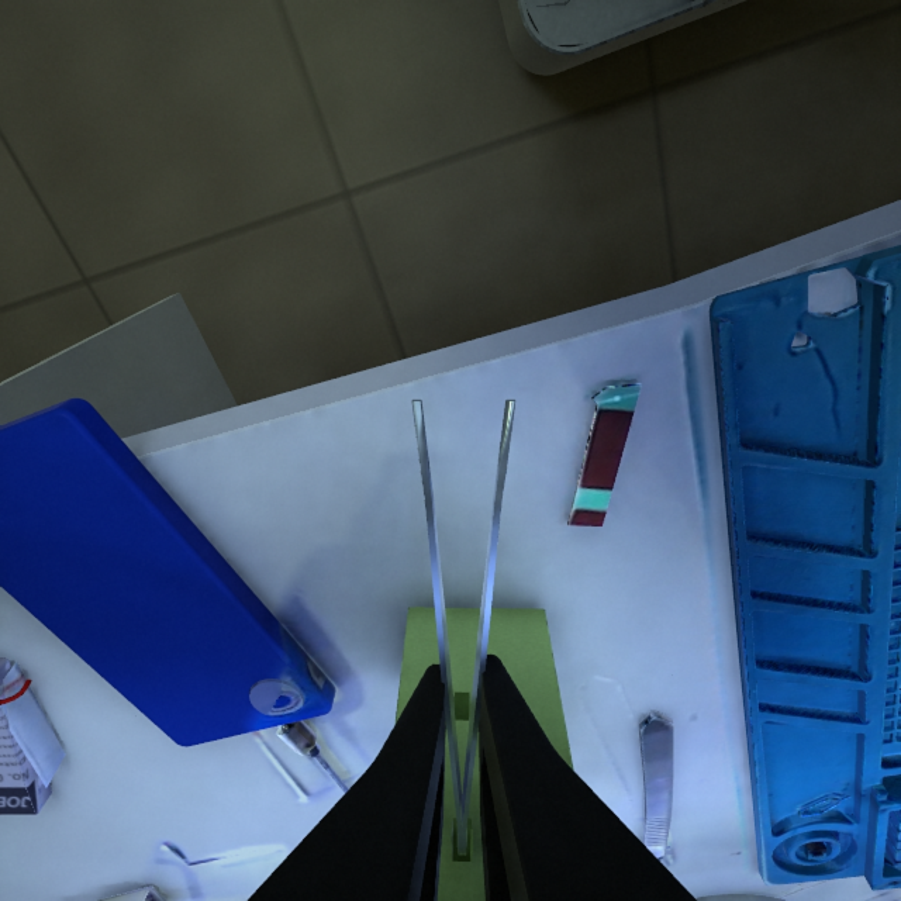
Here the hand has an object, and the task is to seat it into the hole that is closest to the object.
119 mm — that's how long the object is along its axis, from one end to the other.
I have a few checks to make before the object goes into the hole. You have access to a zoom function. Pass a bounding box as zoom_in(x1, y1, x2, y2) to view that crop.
zoom_in(370, 731, 540, 901)
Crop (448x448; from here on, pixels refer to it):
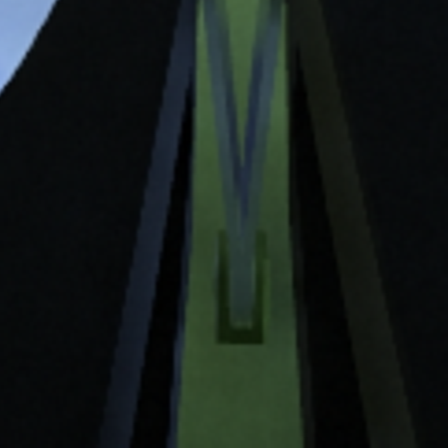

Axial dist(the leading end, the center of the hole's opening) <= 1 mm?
Yes
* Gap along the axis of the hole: 1 mm
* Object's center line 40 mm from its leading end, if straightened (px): (245,18)
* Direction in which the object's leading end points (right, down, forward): [0.01, 0.84, 0.54]

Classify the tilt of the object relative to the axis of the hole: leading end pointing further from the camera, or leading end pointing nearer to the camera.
Further

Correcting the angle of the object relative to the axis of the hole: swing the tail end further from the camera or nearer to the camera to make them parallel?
Further

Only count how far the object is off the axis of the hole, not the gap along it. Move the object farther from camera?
Yes

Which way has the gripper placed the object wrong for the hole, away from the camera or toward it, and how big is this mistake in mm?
Toward the camera, 2 mm.
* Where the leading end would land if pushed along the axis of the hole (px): (241,304)
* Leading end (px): (241,298)
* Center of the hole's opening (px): (241,285)
